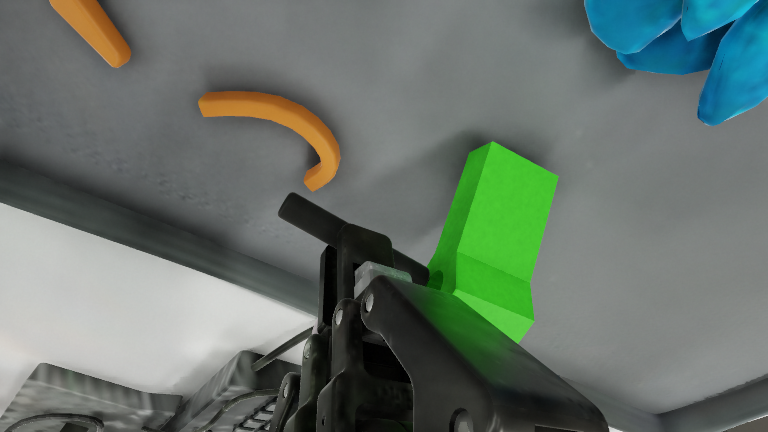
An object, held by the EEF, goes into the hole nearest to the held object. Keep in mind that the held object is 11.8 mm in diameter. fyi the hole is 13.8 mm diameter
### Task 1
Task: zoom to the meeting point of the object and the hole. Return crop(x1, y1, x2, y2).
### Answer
crop(380, 240, 480, 340)
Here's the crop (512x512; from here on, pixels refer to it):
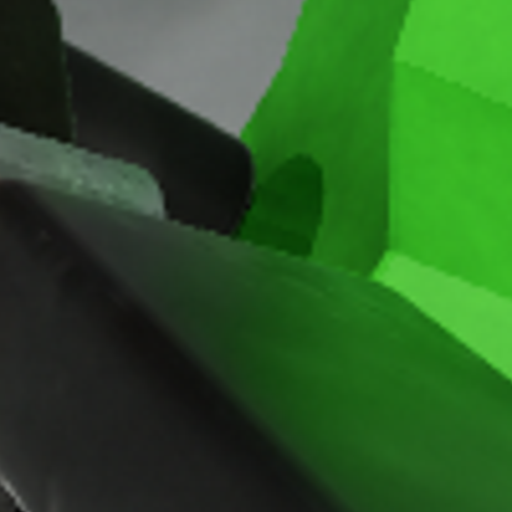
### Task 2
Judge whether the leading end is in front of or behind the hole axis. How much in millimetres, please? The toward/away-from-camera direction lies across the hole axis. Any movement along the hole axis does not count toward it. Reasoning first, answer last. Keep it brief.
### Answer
Leading end at [224, 210], hole at [277, 234]
Gap along the axis ≈ 2.3 mm
Pushed straight in, it lands at [247, 220]
Its miss has a component of 32.7 px away from the viewer
Scale that way ≈ 5.05 px/mm
Offset = 32.7 / 5.05 = 6.5 mm
Answer: 6.5 mm behind
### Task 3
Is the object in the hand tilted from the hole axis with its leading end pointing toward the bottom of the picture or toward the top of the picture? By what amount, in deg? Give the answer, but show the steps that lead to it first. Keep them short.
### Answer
Leading end at [224, 210]
10 mm back along its center line: [125, 155]
If it were straight, that would be at [121, 169]
The difference has a component of 13.8 px toward the top of the picture
At about 12.05 px/mm, that's 13.8 / 12.05 = 1.1 mm
Its tail end leans asin(1.1 / 10) = 6° that way, so its leading end points toward the bottom of the picture
Answer: 6 deg down
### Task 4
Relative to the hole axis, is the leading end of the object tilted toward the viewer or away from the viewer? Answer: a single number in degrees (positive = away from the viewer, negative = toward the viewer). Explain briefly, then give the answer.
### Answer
If it were straight, the object would be seen about 67° from end-on
It's seen about 69° from end-on
Its tail end leans 69 - 67 = 2° away from the viewer, so its leading end points toward the viewer
Answer: -2
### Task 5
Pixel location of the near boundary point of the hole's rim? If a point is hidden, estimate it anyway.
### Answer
[313, 248]
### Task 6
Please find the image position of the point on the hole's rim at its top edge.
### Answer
[308, 153]
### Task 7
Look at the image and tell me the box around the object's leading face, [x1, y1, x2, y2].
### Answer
[186, 149, 263, 273]
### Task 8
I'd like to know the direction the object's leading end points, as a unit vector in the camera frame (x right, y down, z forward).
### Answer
[0.85, 0.49, 0.20]
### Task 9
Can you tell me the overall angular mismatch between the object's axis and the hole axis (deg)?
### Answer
7
